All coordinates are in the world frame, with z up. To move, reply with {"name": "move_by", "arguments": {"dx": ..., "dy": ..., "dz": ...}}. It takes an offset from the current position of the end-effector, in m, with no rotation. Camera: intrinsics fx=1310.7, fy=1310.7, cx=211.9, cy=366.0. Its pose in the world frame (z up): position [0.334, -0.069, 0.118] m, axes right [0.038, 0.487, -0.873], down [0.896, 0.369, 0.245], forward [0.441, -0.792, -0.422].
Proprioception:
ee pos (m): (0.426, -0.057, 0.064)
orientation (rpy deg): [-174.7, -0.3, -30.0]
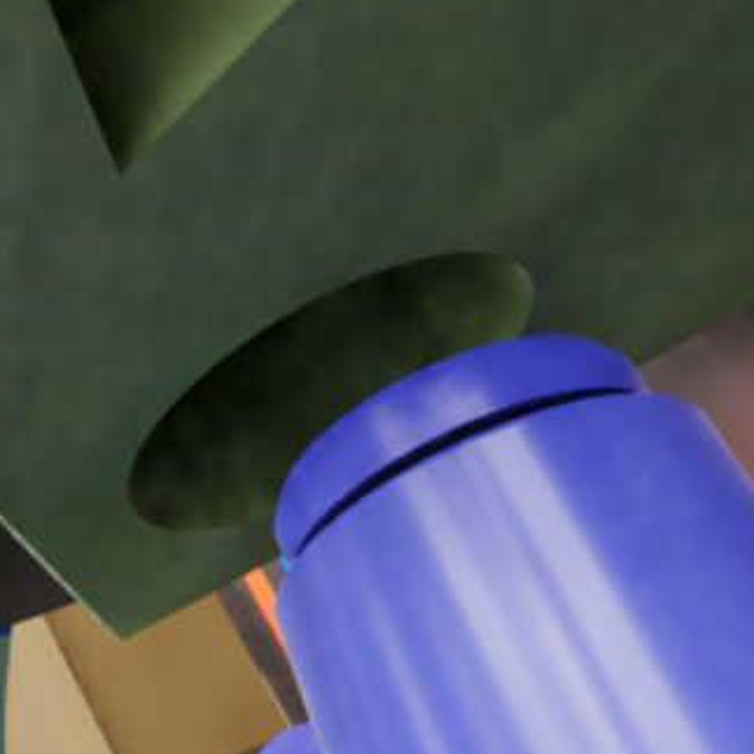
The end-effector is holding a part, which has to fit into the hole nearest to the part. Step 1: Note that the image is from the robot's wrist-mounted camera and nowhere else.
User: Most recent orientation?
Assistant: [-174.7, -0.3, -30.0]

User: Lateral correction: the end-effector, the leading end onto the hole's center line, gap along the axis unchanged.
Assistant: {"name": "move_by", "arguments": {"dx": 0.007, "dy": -0.004, "dz": 0.001}}

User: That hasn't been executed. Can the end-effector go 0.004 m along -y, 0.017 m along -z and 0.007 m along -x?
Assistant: {"name": "move_by", "arguments": {"dx": -0.007, "dy": -0.004, "dz": -0.017}}
